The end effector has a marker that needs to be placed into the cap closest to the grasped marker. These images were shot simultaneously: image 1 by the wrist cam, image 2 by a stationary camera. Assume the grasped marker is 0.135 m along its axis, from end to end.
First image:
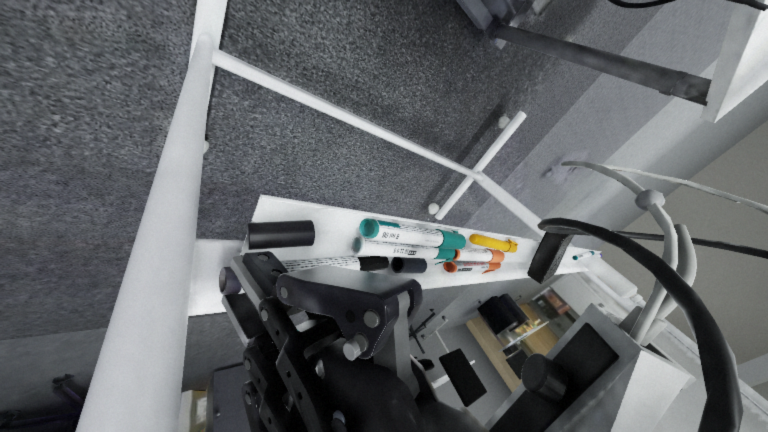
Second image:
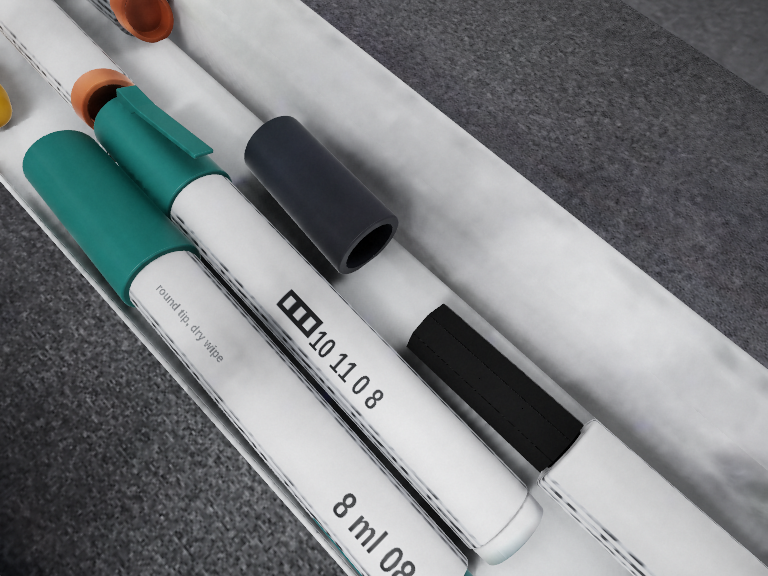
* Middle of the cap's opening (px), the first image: (397, 263)
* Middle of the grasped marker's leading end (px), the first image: (383, 262)
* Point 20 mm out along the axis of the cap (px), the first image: (384, 263)
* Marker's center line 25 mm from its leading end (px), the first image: (365, 264)
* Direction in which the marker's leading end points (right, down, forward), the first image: [0.68, 0.07, 0.73]
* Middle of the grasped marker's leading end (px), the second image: (427, 326)
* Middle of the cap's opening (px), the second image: (368, 245)
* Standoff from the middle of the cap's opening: 2.55 cm
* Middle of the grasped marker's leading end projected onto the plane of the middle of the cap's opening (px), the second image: (356, 249)
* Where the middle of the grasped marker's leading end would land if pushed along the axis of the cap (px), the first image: (401, 263)
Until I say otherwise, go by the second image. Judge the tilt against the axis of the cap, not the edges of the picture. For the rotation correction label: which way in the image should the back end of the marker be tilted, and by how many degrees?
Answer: Left, 5°
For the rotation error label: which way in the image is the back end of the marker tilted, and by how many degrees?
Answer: Right, 5°
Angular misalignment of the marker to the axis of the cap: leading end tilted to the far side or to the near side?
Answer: Far side
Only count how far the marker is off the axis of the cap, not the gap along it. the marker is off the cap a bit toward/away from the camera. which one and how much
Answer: toward, 4.1 mm
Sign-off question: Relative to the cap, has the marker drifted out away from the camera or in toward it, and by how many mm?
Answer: In toward the camera, 4.1 mm
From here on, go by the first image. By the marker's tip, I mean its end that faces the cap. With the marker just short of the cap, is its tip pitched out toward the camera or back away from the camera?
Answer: Back away from the camera
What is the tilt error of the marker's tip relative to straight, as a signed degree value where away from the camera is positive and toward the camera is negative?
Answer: +3°
